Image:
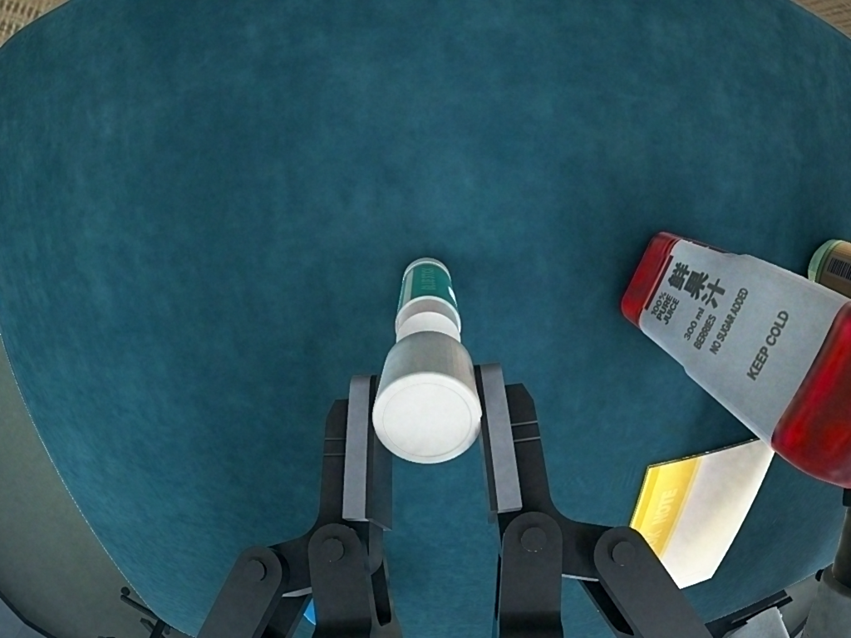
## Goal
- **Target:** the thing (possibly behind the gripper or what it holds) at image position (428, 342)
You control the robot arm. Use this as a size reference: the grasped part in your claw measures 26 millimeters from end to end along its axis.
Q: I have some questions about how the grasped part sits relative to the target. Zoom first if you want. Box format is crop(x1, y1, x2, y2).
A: crop(320, 210, 540, 430)
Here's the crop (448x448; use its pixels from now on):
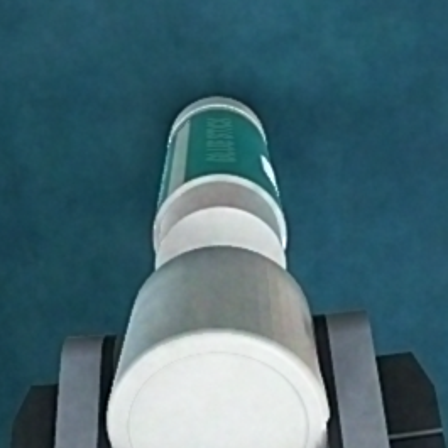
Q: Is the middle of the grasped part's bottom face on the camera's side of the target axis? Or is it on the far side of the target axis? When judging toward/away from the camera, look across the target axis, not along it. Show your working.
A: Leading end at (221, 329), target at (220, 269)
Gap along the axis ≈ 24.8 mm
Pushed straight on, it lands at (220, 261)
Its miss has a component of 8.3 px towards the camera
Scale that way ≈ 5.53 px/mm
Offset = 8.3 / 5.53 = 1.5 mm
Final answer: Camera's side
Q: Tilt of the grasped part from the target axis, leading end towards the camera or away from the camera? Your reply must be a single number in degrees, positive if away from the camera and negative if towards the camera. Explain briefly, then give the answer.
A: Leading end at (221, 329)
20 mm back along its center line: (218, 404)
If it were straight, that would be at (222, 406)
The difference has a component of 2.3 px towards the camera
At about 7.12 px/mm, that's 2.3 / 7.12 = 0.3 mm
Its back end leans asin(0.3 / 20) = 1° that way, so its leading end points away from the camera
Final answer: 1
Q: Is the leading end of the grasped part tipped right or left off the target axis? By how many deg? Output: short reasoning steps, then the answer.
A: Leading end at (221, 329)
20 mm back along its center line: (218, 404)
If it were straight, that would be at (222, 406)
The difference has a component of 3.3 px left
At about 8.5 px/mm, that's 3.3 / 8.5 = 0.4 mm
Its back end leans asin(0.4 / 20) = 1° that way, so its leading end points right
Final answer: 1° right
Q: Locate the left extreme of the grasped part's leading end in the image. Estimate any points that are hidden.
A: (131, 329)
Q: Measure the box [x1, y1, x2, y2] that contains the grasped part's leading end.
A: [131, 245, 310, 405]
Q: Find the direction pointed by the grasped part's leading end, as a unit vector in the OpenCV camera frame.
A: [0.02, -0.32, 0.95]
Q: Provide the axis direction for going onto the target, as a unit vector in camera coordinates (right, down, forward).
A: [0.00, -0.34, 0.94]
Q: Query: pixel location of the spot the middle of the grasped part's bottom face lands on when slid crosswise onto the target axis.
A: (221, 338)
